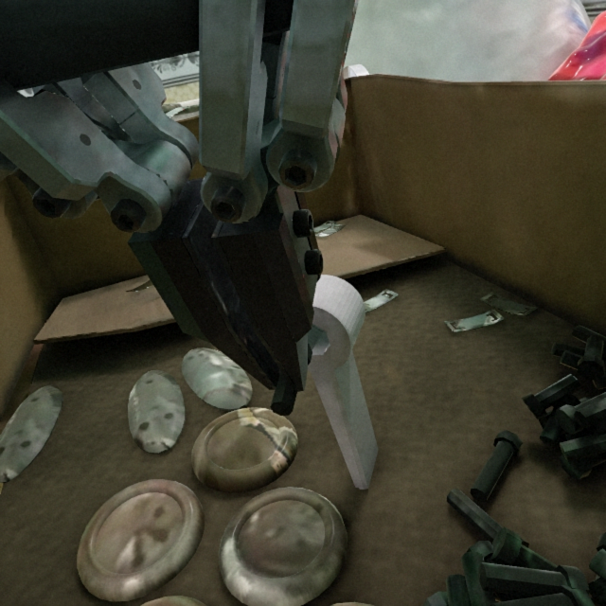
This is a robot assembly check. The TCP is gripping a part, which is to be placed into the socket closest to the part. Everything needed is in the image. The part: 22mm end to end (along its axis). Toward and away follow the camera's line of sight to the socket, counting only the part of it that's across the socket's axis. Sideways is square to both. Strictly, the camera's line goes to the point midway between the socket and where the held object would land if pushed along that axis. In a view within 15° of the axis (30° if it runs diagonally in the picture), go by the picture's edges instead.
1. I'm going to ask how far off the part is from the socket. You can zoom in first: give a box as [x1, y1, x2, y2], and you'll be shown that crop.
[190, 300, 330, 440]
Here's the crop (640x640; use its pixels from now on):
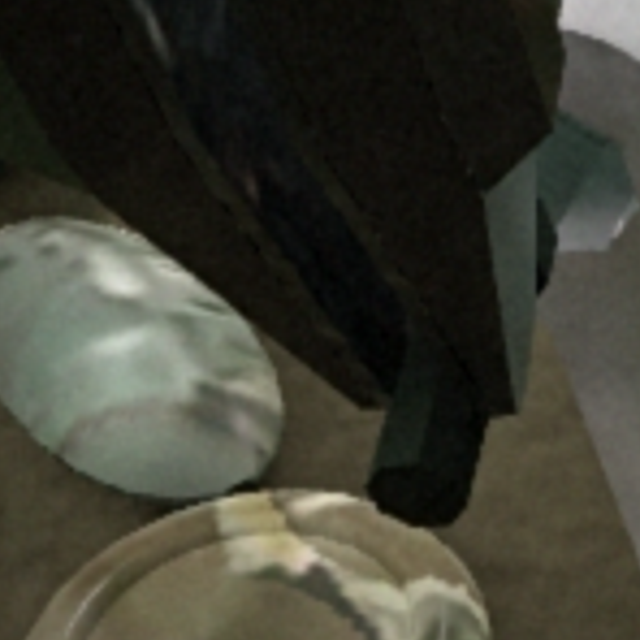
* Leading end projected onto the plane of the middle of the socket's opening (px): x=523, y=165
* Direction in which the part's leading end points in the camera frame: [0.18, -0.64, 0.75]

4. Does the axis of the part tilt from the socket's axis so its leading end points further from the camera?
No
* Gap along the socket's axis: 7.0 mm
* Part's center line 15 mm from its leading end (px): x=439, y=408
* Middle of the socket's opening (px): x=552, y=182

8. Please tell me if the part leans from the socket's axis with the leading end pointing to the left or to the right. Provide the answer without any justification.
Left

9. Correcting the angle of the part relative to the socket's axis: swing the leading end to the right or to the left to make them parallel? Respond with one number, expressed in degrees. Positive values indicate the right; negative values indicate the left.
11
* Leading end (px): x=488, y=226

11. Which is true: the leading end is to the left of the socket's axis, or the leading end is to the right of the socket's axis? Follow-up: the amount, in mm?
2.2 mm left

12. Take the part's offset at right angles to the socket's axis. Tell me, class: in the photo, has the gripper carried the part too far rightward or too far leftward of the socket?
It has carried it too far leftward.
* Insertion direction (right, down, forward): [0.32, -0.50, 0.81]
